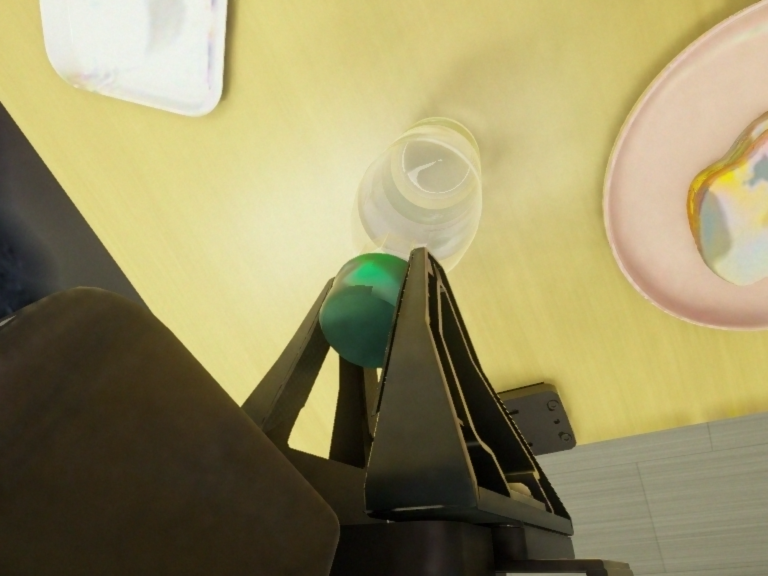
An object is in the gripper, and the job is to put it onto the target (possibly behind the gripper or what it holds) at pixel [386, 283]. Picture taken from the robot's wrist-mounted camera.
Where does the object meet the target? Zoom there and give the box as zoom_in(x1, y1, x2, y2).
zoom_in(300, 170, 480, 350)
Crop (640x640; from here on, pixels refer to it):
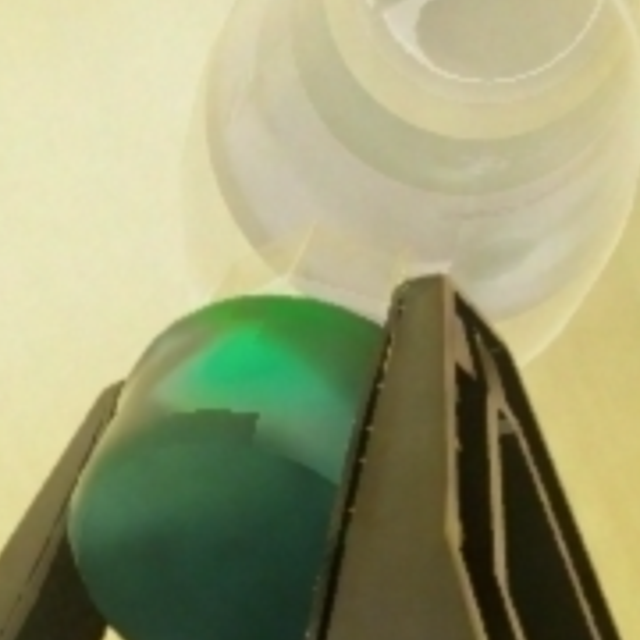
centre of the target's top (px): (308, 402)
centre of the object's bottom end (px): (292, 450)
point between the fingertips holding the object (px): (286, 381)
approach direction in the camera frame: [0.18, -0.44, 0.88]
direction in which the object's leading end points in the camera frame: [0.22, -0.55, 0.80]
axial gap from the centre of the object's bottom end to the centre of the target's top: 0.52 cm
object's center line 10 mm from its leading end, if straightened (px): (270, 503)
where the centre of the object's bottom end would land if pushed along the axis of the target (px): (302, 424)

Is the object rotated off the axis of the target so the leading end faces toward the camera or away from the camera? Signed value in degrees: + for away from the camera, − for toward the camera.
-8

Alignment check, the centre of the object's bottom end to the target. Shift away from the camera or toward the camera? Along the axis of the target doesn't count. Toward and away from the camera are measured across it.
toward

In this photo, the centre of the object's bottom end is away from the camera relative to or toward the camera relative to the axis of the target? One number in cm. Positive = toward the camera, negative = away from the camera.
-0.24
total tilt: 8°
